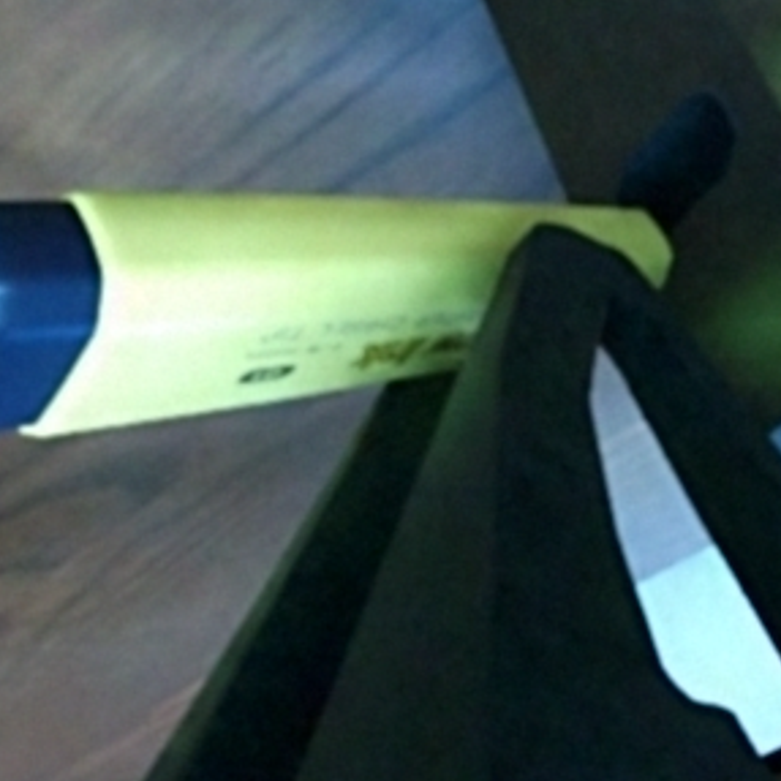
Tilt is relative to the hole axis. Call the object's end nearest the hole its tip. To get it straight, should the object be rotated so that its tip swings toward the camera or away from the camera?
Toward the camera
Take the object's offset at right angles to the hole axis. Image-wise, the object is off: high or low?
Low
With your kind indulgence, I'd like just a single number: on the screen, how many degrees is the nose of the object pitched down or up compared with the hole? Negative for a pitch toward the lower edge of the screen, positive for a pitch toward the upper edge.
+4°
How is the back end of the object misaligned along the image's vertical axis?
Tilted down
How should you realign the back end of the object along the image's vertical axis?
Tilt it up
